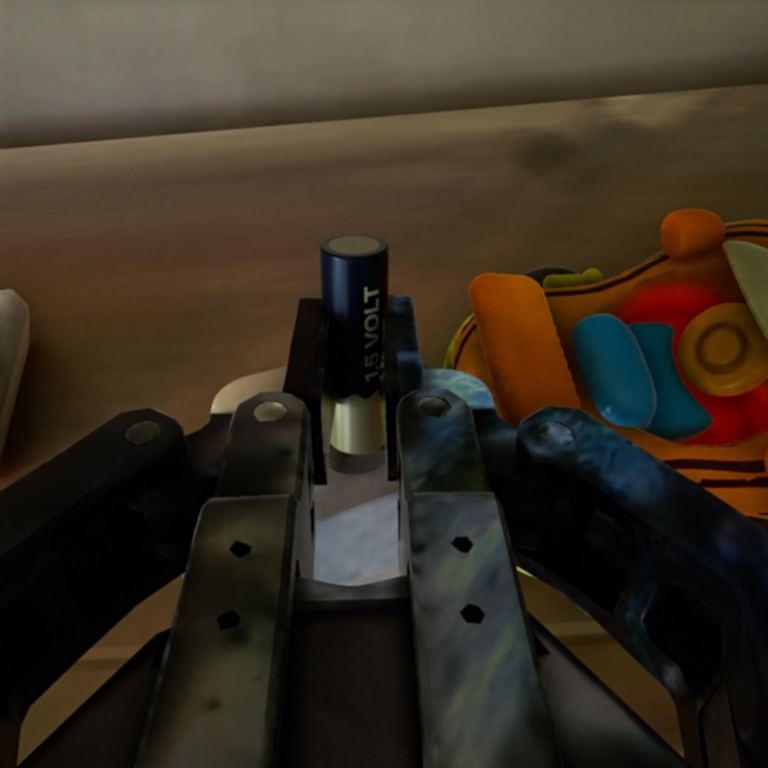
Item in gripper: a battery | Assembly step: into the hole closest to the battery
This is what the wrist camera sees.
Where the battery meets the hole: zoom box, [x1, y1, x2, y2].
[220, 260, 530, 570]
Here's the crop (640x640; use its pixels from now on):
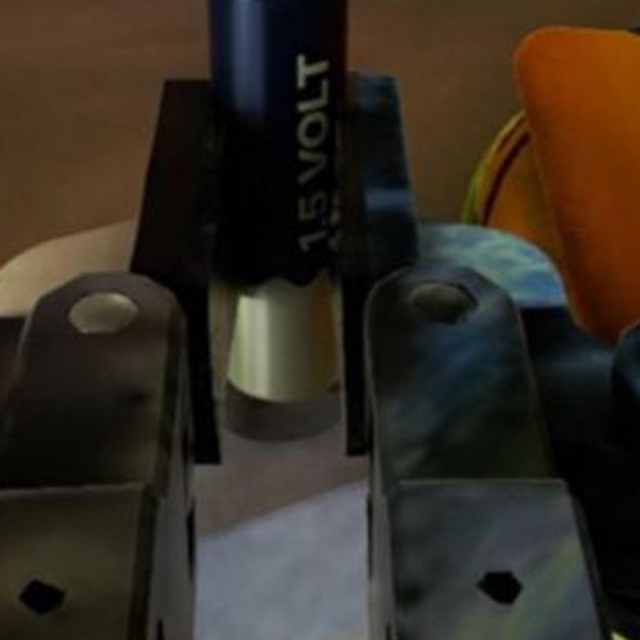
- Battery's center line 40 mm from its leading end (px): (278, 65)
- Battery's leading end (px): (284, 373)
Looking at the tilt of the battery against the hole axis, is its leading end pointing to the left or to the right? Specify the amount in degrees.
Left, 10°
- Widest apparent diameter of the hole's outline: 162 px
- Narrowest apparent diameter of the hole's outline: 109 px
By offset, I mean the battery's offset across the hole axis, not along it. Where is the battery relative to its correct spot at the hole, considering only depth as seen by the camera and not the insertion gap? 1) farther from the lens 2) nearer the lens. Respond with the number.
2
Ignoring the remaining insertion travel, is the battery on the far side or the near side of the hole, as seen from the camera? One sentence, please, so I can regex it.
It is on the near side.
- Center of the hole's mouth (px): (288, 382)
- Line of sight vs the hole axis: 48°
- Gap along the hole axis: 2 mm
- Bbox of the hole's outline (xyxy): [209, 328, 368, 442]
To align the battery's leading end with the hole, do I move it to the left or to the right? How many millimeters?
0 mm
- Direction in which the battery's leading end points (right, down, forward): [-0.01, 0.84, 0.55]
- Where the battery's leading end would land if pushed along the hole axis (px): (287, 386)
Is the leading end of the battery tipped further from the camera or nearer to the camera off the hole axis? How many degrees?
Nearer, 3°
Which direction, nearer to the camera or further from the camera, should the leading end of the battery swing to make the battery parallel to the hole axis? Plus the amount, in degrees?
Further, 3°
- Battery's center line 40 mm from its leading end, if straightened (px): (211, 85)
